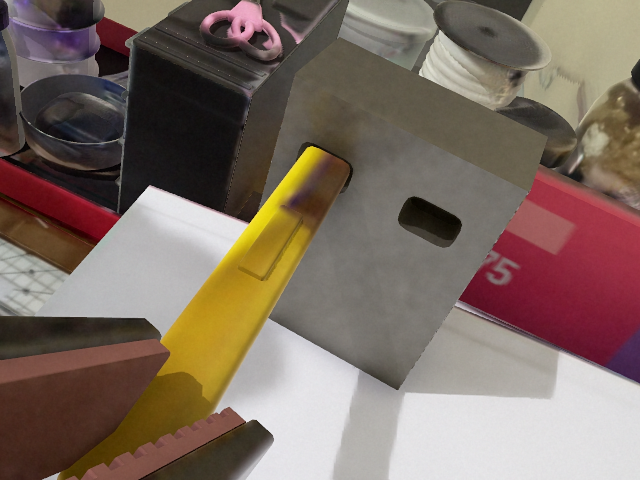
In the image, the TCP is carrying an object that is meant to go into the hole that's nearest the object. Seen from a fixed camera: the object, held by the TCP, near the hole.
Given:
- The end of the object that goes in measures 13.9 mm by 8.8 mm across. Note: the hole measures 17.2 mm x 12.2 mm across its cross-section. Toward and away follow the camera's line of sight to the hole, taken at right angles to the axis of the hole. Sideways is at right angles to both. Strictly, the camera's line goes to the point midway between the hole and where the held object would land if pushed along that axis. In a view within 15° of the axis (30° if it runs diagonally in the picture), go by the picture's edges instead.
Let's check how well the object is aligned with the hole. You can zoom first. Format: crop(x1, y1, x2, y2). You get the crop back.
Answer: crop(220, 90, 400, 270)
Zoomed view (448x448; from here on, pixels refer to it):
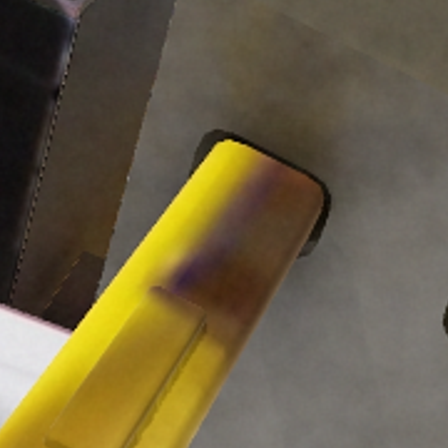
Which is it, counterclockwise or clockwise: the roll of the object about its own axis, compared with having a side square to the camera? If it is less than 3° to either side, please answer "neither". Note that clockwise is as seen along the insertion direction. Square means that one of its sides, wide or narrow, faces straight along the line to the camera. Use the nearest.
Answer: Counterclockwise
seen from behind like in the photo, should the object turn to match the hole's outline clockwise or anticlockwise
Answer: anticlockwise
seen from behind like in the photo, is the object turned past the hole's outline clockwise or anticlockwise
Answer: clockwise
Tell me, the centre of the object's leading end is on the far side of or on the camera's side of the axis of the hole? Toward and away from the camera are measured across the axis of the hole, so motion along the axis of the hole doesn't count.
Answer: Camera's side
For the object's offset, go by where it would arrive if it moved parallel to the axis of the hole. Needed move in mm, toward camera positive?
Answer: -4 mm
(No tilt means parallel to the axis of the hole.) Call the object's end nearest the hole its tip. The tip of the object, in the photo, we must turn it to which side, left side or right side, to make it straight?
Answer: right
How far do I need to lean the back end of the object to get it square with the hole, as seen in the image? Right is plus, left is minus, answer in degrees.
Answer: -4°
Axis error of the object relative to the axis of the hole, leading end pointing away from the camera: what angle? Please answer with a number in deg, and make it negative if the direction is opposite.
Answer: +8
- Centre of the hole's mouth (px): (257, 194)
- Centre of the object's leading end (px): (265, 184)
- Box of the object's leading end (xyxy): [209, 139, 323, 229]
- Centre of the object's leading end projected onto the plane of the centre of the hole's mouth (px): (274, 174)
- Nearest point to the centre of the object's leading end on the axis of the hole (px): (248, 205)
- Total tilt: 8°
